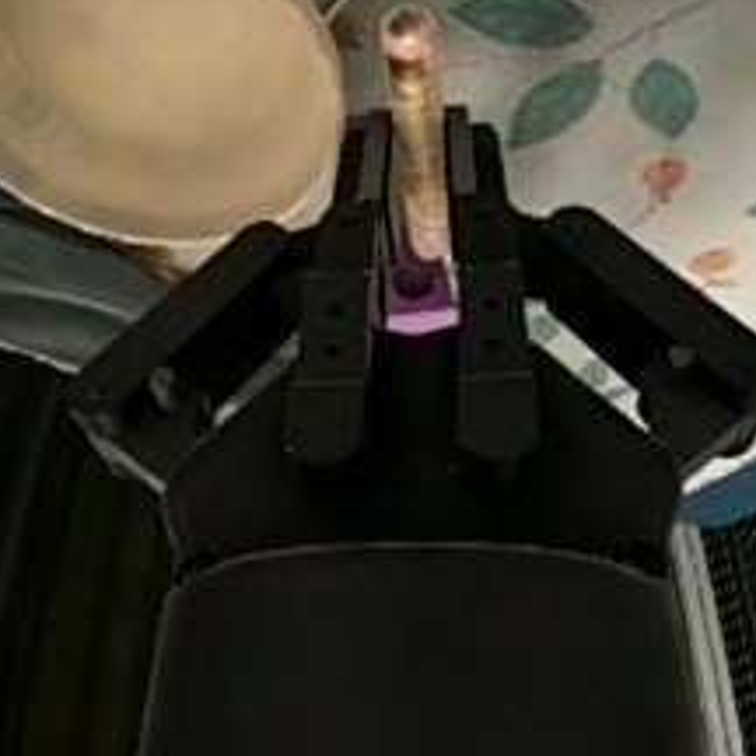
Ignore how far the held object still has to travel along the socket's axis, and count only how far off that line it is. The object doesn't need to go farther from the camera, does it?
No, it doesn't.
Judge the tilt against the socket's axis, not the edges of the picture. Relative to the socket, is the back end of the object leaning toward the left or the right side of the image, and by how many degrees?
Toward the left side, 10 degrees
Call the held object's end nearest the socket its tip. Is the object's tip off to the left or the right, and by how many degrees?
The right, 10°
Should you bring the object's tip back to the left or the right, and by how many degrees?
The left, 10°
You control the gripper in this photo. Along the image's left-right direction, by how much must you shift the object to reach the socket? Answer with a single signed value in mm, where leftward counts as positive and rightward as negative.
+4.2 mm
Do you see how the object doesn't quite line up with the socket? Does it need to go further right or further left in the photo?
It needs to go further left.
